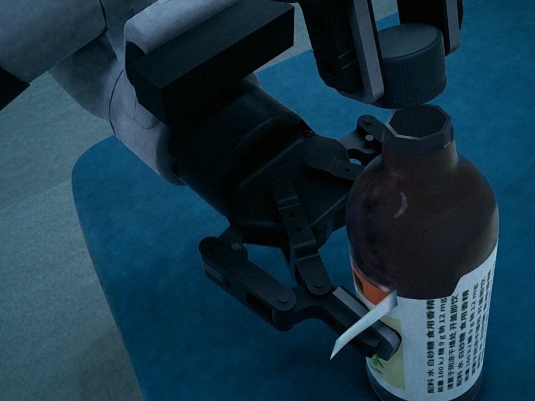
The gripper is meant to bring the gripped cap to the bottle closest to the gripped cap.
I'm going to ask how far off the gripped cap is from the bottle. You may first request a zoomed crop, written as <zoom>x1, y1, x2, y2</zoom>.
<zoom>320, 10, 490, 180</zoom>
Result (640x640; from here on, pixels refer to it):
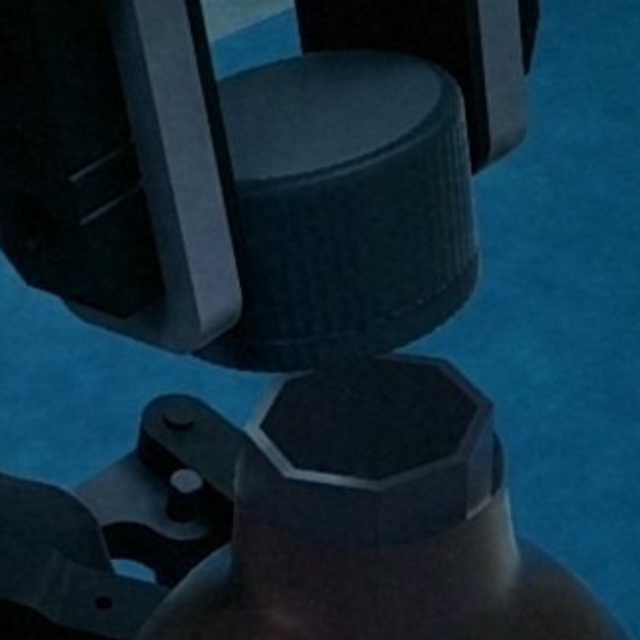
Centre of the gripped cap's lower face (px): [320, 294]
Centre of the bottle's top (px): [366, 416]
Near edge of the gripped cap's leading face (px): [320, 372]
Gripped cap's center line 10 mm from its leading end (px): [307, 200]
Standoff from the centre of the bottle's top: 14.6 mm
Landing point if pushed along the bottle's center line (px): [325, 416]

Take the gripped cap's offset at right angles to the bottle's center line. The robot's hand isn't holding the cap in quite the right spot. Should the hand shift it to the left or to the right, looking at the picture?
It should shift it to the right.

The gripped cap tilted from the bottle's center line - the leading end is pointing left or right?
Right

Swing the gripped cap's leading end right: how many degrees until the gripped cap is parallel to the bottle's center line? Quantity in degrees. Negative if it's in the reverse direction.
-5

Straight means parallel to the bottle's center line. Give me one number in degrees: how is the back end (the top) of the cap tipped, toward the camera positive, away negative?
-5°

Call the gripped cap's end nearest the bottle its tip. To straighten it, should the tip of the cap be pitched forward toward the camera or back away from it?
The tip should be pitched back away from the camera.
